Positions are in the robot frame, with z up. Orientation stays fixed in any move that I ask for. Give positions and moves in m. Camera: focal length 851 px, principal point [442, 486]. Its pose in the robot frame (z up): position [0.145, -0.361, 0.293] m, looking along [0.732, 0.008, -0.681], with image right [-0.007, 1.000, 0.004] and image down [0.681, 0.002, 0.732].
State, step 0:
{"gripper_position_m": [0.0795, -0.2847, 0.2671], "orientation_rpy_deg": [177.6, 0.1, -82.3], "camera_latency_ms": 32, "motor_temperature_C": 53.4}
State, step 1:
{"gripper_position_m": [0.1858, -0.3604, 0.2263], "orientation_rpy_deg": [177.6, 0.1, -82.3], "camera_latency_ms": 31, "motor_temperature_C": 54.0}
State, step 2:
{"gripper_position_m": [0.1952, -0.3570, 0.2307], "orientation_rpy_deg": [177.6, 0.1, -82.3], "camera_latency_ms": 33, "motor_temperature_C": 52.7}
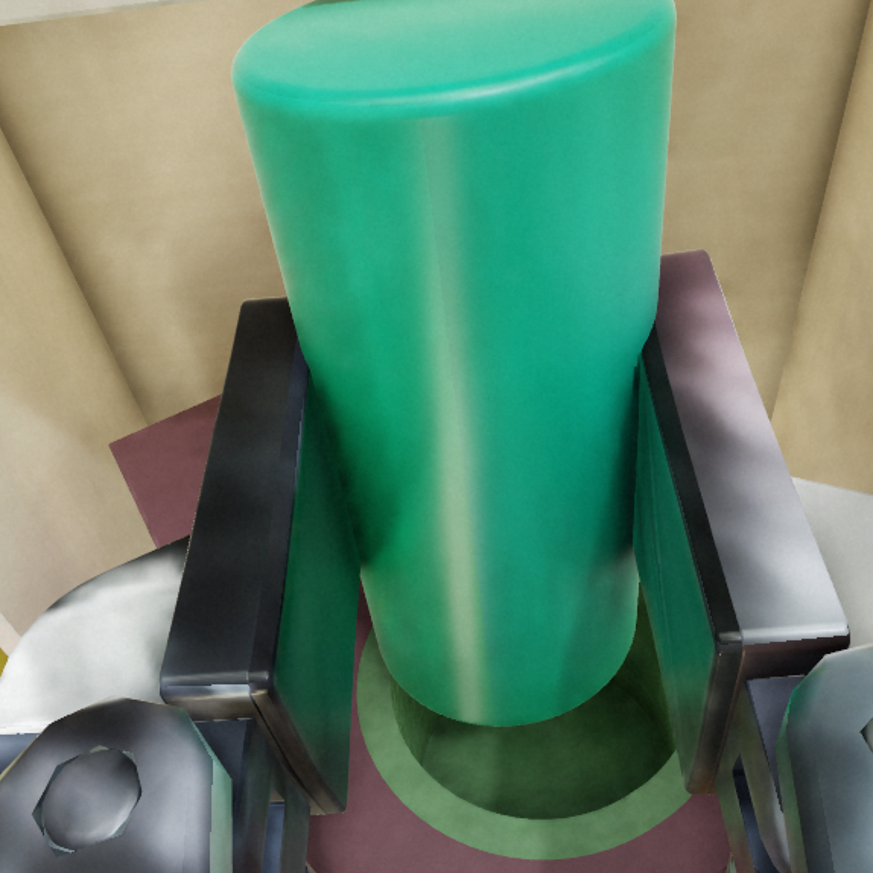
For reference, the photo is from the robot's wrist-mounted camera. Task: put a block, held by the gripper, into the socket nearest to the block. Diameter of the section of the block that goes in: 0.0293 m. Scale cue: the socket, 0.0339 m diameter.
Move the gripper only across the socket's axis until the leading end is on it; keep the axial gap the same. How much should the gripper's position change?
[-0.0004, 0.0033, 0.0040]
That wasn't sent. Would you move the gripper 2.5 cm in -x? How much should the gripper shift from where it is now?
[-0.0250, 0.0000, 0.0000]
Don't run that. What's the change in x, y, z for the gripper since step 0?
[0.1157, -0.0723, -0.0364]
